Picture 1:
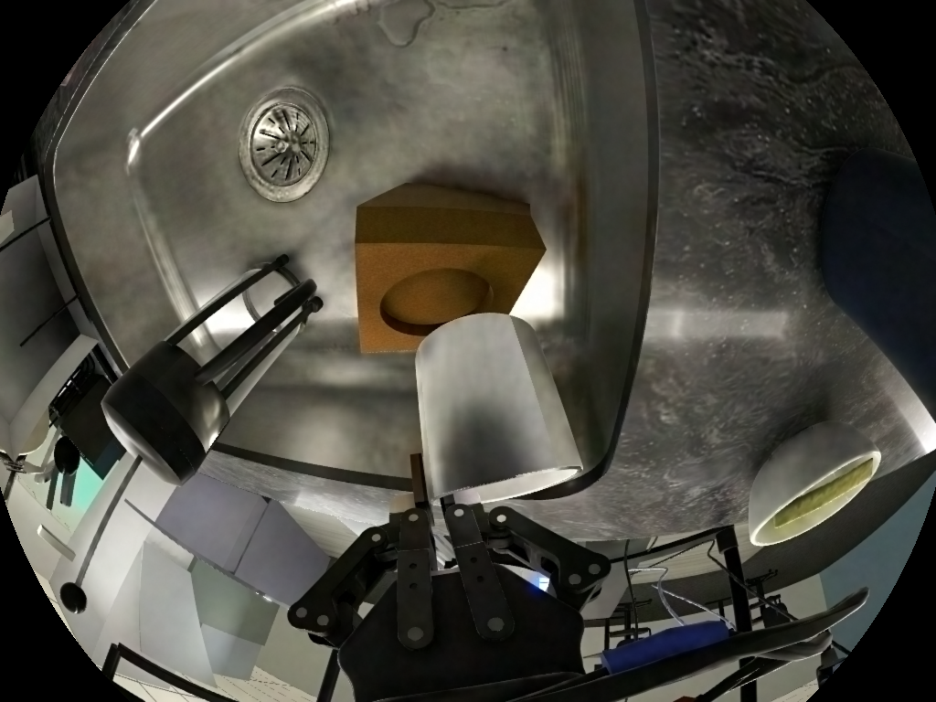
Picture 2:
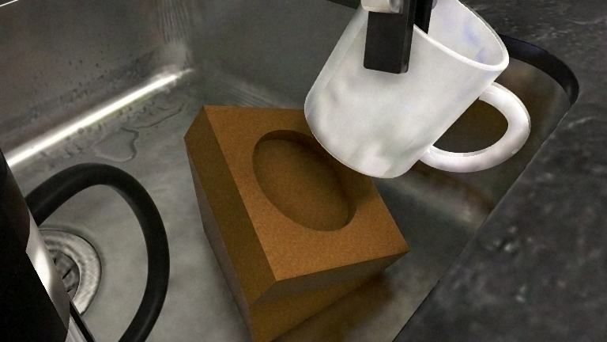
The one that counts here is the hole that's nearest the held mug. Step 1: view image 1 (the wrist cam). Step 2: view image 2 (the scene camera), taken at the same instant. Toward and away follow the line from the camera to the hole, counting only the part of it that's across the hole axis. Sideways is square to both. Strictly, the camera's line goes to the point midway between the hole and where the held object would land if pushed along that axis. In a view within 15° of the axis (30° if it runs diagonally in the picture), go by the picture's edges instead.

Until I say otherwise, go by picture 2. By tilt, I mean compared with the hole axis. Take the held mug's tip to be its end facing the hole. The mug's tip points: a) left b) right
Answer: b
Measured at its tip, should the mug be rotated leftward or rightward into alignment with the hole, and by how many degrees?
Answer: Leftward, 5.2°
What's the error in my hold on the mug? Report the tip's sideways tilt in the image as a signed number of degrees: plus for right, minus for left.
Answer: 5.2°
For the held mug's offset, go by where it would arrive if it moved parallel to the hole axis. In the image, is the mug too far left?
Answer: No
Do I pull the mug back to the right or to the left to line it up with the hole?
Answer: left
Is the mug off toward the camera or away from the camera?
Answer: away from the camera
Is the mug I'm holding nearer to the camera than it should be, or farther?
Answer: It's farther than it should be.
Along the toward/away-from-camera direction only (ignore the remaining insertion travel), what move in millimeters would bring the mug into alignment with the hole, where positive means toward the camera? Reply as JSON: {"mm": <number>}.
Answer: {"mm": 19.2}
